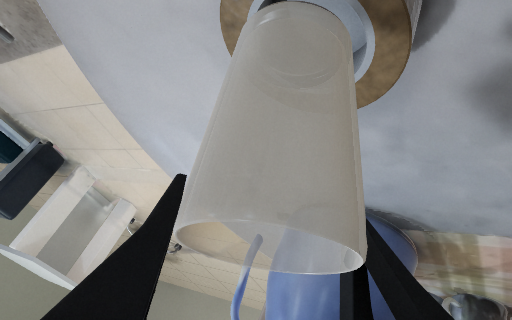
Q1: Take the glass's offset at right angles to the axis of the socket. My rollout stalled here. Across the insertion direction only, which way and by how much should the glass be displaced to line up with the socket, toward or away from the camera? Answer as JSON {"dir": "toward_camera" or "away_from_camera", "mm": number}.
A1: {"dir": "away_from_camera", "mm": 2.5}
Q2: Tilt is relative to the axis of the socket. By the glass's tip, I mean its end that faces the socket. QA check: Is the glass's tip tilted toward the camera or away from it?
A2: The tip is tilted 4° toward the camera.
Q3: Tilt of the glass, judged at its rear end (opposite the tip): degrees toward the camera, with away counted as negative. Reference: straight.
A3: -4°
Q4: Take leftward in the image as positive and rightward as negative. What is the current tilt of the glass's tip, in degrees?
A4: 15°
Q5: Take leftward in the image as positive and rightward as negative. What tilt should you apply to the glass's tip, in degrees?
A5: -15°
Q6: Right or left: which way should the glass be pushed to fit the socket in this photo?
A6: It should be pushed to the right.
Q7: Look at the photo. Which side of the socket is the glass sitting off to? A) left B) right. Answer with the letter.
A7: A
